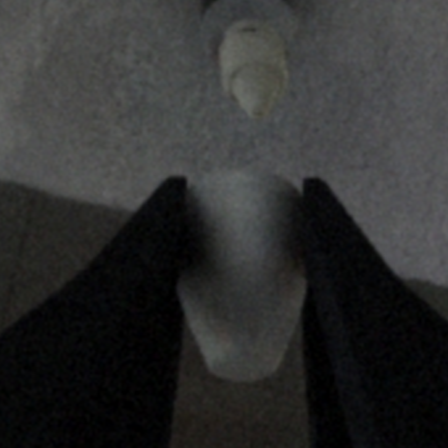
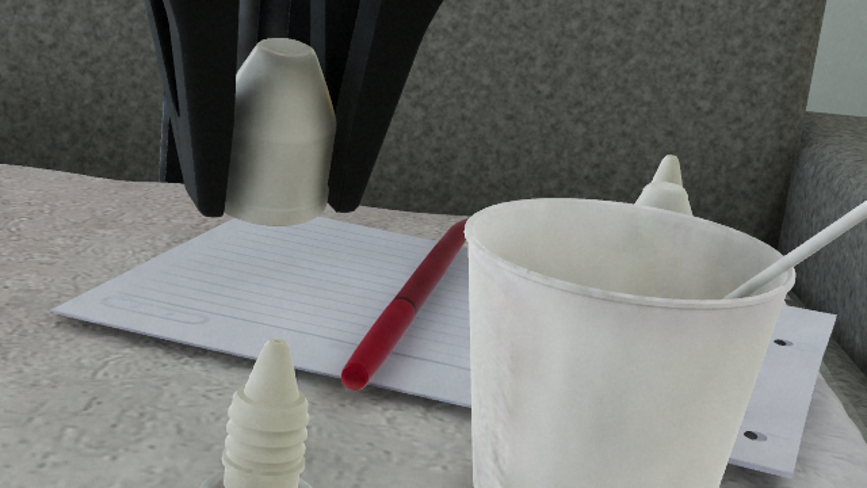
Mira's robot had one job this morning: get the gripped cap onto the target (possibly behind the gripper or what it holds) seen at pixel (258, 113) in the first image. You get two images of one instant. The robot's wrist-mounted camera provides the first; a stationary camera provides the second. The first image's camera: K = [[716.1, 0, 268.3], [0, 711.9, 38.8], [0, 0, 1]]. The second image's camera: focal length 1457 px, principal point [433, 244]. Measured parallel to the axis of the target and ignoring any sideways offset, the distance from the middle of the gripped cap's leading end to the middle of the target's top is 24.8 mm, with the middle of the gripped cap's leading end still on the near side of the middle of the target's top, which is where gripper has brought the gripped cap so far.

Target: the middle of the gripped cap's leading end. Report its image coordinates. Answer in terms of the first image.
[241, 204]
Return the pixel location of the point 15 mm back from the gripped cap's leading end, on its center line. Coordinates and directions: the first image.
[242, 293]
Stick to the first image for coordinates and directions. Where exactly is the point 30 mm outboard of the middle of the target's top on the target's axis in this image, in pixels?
[266, 229]
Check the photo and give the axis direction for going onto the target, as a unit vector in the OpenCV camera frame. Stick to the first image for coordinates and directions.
[-0.05, -0.50, 0.86]
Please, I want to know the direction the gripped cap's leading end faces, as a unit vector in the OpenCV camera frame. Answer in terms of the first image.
[-0.04, -0.68, 0.73]
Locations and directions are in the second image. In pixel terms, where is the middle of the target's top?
[277, 341]
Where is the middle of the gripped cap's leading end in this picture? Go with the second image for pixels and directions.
[266, 196]
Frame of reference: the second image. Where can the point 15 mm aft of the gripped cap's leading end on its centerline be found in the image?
[277, 111]
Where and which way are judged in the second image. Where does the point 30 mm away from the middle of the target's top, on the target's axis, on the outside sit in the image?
[292, 166]
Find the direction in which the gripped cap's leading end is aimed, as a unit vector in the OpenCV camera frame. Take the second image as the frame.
[-0.17, 0.86, 0.49]
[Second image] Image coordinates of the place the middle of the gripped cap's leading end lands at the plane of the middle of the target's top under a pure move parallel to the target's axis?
[254, 341]
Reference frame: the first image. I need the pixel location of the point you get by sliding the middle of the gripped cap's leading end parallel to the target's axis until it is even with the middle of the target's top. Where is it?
[239, 112]
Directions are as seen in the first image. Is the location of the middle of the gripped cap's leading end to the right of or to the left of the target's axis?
left
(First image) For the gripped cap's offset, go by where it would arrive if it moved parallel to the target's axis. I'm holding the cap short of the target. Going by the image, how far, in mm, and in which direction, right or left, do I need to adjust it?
3.7 mm, right
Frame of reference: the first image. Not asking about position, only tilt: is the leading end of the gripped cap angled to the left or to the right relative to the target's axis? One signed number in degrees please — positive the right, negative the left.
1
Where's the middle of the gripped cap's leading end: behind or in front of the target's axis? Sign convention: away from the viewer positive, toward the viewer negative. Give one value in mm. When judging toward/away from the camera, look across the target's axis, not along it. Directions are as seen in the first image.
-0.5
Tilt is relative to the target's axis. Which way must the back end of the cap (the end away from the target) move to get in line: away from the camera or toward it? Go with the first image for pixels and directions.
Toward it
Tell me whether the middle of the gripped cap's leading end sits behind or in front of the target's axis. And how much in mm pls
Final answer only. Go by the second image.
in front, 0.6 mm
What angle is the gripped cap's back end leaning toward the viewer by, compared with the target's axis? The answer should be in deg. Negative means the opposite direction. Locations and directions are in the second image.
13
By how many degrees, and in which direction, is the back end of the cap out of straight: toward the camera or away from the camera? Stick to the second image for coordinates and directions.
13°, toward the camera
